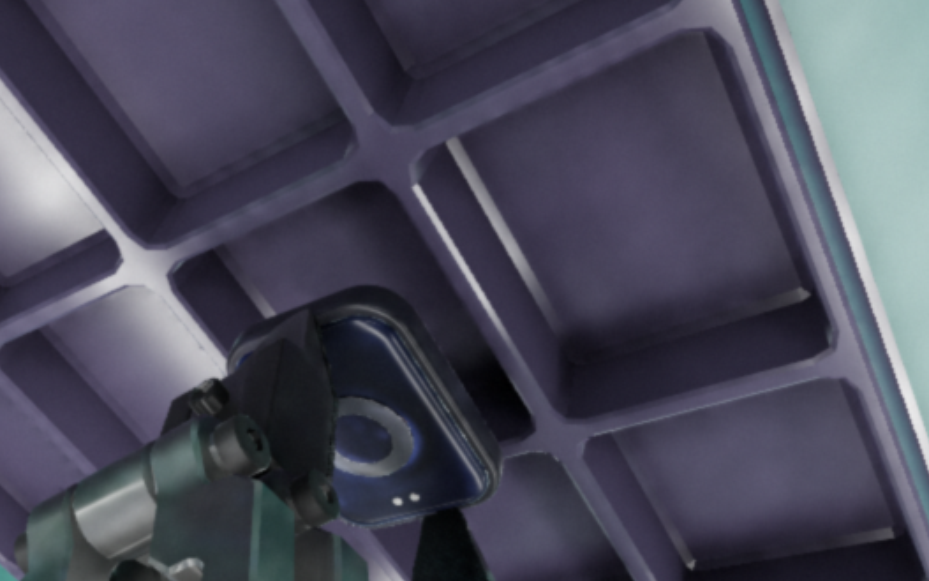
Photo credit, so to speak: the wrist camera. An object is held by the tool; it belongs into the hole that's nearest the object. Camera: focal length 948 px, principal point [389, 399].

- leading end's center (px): [372, 402]
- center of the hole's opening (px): [353, 354]
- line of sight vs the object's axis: 43°
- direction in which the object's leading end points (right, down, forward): [0.20, -0.64, 0.74]
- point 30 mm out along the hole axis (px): [311, 451]
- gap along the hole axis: 17.0 mm
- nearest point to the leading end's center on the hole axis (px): [330, 406]
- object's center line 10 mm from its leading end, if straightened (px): [359, 437]
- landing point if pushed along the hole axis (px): [392, 349]

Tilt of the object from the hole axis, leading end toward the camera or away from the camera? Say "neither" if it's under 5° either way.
neither

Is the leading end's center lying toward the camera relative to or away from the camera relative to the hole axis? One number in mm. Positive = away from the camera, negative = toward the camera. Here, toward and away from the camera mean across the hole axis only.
-5.2

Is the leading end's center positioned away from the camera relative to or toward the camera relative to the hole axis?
toward

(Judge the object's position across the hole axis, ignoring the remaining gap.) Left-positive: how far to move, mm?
7.3 mm

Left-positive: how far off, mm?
-7.3 mm

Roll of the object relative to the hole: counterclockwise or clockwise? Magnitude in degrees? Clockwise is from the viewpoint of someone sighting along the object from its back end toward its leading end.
clockwise, 1°

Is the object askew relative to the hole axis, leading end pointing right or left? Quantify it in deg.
left, 1°
